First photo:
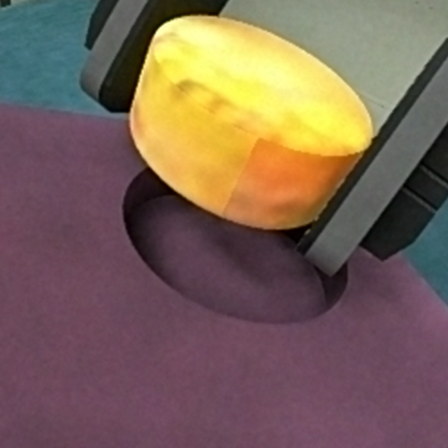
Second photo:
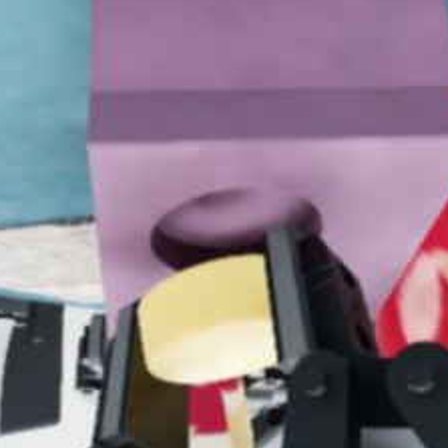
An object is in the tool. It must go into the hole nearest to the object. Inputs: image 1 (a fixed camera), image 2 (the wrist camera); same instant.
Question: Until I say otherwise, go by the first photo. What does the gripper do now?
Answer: Tilt the object's rear end 2 deg left and 8 deg to the far side, pivoting on its leading end. Move the object 6.5 mm right and 3.3 mm to the near side. Then slide it straight in.
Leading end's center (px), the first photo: (235,149)
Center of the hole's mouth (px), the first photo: (241,227)
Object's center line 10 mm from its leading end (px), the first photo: (258,103)
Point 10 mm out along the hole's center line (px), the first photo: (261,183)
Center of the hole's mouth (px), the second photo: (236,237)
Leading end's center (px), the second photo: (215,289)
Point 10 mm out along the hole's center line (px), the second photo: (241,272)
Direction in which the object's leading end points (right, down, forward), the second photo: [-0.20, -0.76, 0.62]
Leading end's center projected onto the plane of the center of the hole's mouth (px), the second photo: (210,245)
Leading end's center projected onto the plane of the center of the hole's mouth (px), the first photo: (213,203)
